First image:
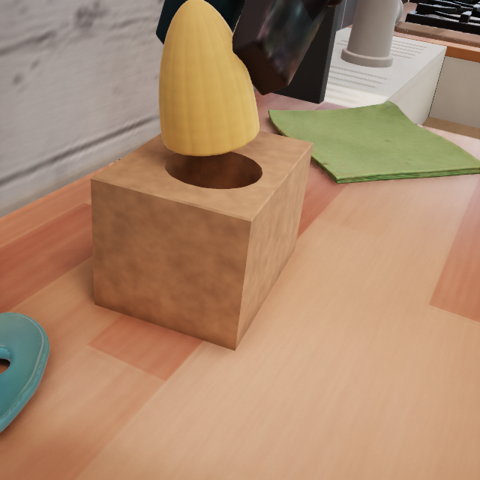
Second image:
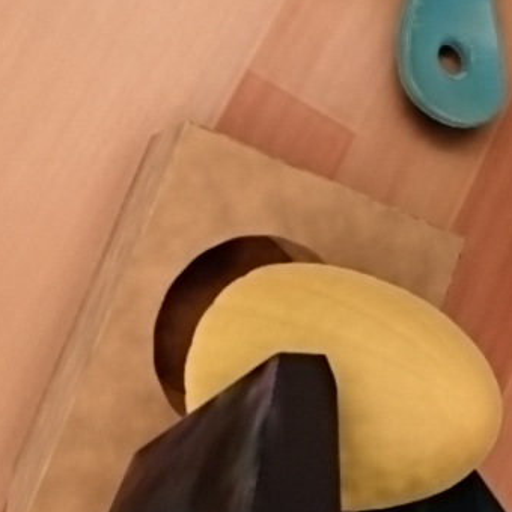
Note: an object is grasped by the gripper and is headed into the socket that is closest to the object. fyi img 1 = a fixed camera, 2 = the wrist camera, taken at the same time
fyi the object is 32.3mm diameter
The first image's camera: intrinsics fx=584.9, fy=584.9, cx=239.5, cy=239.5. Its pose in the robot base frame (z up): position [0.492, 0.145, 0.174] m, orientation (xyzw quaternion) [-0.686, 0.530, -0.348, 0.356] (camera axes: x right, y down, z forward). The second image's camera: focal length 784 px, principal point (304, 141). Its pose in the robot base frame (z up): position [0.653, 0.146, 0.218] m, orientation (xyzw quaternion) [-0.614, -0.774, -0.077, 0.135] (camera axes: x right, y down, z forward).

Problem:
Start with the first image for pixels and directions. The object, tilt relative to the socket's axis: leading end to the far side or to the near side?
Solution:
Far side
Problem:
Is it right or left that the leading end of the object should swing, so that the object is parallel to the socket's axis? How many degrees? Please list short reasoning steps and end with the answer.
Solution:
Leading end at (211, 132)
30 mm back along its center line: (198, 43)
If it were straight, that would be at (218, 40)
The difference has a component of 19.6 px left
At about 3.29 px/mm, that's 19.6 / 3.29 = 6.0 mm
Its tail end leans asin(6.0 / 30) = 12° that way, so its leading end points right
Answer: Left, 12°
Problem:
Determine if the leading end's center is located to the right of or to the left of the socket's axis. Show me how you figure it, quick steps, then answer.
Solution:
Leading end at (211, 132), socket at (213, 167)
Gap along the axis ≈ 10.9 mm
Pushed straight in, it lands at (208, 163)
Its miss has a component of 5.4 px left
Scale that way ≈ 2.94 px/mm
Offset = 5.4 / 2.94 = 1.8 mm
Answer: Left
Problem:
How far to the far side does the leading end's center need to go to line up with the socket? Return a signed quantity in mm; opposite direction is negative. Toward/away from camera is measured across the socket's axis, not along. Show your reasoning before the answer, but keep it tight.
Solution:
The first image: leading end at (211, 132), socket at (213, 167)
The second image: leading end at (287, 374), socket at (257, 338)
Let g be the gap along the axis, d the offset away from the first image's camera, and s the offset to the right in the first image
s ≈ -1.8 mm
In the first image it looks 11.3 mm out along the axis: 0.92 g + 0.4 d = 11.3
In the second image it looks 1.4 mm across the axis (down is positive): 0.79 d + 0.62 s = 1.4
Solving: g = 10.9 mm, d = 3.2 mm
Answer: -3.2
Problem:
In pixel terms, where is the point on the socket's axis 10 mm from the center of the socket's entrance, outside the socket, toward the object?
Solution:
(216, 139)
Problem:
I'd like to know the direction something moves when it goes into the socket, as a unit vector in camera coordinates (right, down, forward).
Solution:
[-0.10, 0.86, 0.50]
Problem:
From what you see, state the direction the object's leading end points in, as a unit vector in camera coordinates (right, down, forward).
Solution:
[0.10, 0.79, 0.61]
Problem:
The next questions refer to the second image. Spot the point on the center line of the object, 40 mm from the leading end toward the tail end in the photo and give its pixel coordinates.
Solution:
(467, 410)
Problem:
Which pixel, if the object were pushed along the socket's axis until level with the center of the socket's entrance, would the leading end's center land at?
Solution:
(268, 358)
